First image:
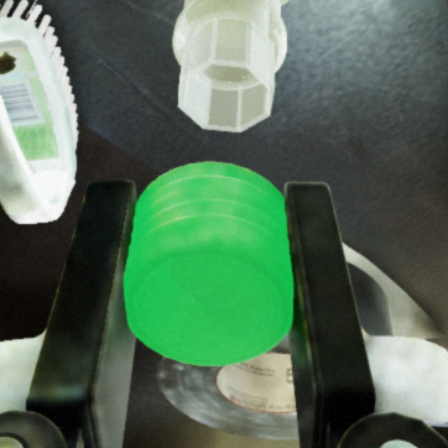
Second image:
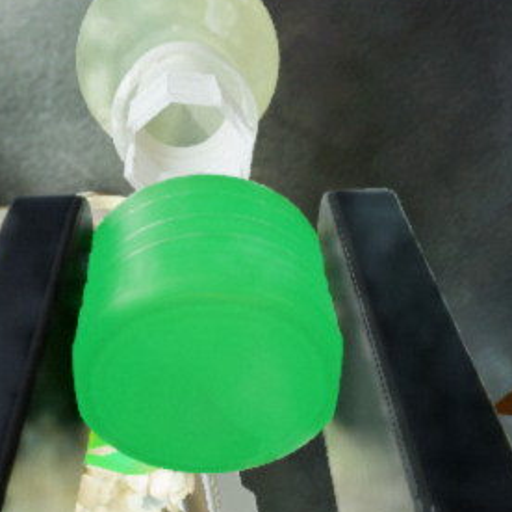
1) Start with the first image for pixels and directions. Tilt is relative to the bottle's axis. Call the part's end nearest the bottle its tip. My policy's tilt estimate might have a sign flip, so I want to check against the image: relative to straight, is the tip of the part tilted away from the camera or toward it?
The tip is tilted away from the camera.
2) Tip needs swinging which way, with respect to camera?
Toward the camera.
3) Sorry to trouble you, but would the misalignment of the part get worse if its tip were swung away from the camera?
Yes
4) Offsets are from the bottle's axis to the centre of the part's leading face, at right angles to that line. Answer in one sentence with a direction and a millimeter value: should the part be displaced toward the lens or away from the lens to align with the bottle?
It should be displaced 1.6 mm away from the lens.
